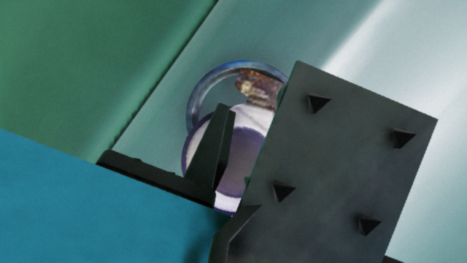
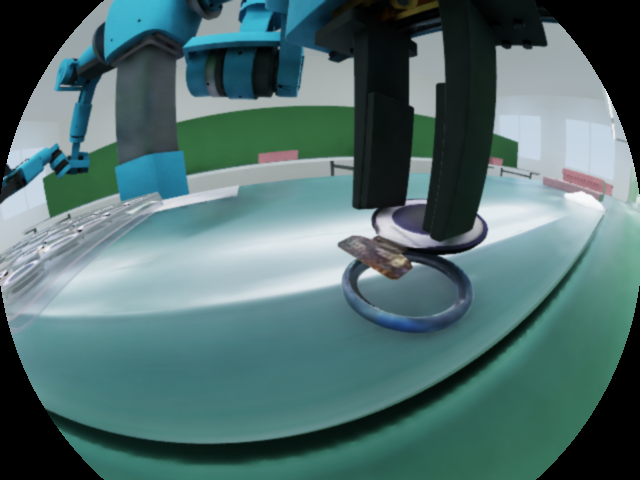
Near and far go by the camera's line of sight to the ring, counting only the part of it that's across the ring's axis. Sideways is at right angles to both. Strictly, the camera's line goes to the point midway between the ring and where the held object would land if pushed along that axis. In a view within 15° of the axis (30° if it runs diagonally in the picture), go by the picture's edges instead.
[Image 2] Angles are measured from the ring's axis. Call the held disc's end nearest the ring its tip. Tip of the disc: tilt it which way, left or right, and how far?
2° to the left
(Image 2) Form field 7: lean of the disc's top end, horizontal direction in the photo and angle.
Left, 2°
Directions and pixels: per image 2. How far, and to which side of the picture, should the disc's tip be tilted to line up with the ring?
2° to the left
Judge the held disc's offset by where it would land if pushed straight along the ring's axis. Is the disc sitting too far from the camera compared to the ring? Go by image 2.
Yes
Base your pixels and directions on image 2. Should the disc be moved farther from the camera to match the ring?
No
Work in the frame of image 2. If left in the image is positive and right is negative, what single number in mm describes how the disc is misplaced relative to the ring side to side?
-1 mm
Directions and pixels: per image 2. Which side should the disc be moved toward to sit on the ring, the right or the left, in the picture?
left
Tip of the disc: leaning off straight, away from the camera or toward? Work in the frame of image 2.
Away
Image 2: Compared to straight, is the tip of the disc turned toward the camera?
No
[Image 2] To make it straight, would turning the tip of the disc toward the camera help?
Yes
